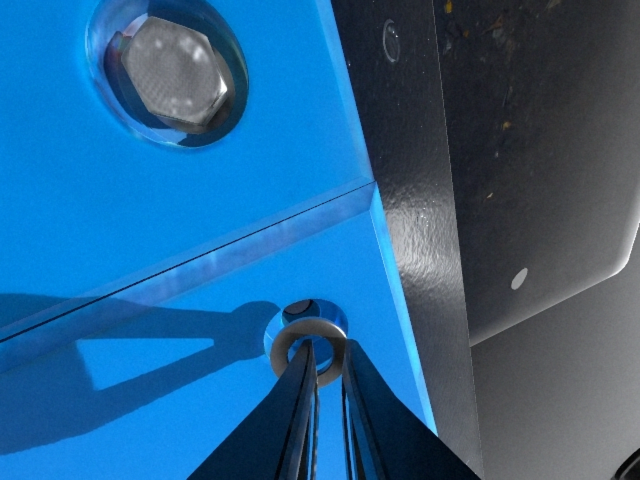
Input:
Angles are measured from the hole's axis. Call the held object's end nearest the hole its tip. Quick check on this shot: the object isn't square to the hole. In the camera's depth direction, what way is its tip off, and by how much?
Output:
Away from the camera, 10°
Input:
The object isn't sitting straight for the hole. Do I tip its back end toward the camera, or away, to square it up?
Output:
Away
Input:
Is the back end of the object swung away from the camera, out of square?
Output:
No
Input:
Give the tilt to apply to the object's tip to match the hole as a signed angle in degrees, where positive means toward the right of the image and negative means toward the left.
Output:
-6°
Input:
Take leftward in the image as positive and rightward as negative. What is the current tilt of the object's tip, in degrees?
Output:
-6°
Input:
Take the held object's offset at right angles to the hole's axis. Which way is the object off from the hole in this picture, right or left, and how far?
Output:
Left, 0.8 mm
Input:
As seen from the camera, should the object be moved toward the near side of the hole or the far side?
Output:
far
